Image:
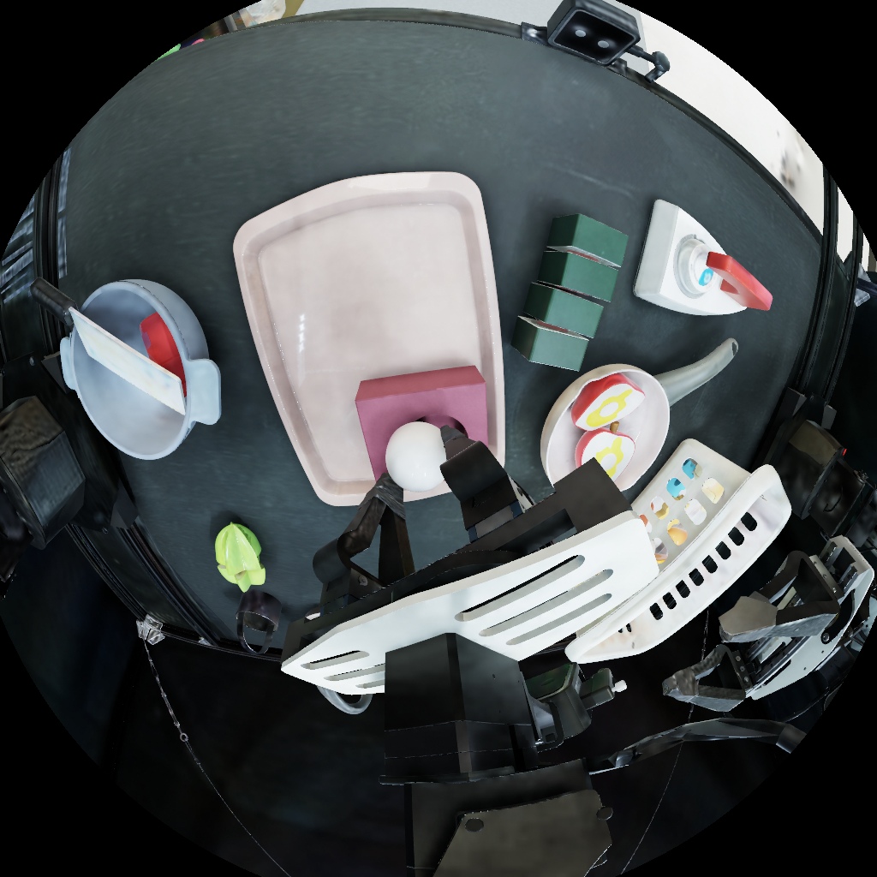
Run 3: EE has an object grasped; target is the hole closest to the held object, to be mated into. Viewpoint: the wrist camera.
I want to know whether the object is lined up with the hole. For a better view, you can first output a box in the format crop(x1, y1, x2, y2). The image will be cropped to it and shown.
crop(360, 380, 510, 530)
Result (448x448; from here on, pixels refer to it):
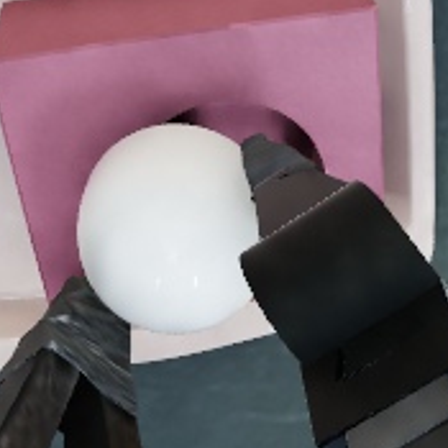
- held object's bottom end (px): (179, 212)
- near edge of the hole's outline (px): (217, 101)
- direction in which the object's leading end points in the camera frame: [0.02, -0.40, 0.92]
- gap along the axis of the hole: 7 mm
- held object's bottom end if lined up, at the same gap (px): (231, 207)
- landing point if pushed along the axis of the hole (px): (178, 194)

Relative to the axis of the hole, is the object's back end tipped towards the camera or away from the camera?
towards

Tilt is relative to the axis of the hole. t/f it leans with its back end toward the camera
true

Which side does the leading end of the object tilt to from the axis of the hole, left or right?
right

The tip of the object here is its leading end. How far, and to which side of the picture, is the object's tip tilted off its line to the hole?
6° to the right
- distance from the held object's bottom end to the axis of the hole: 10 mm
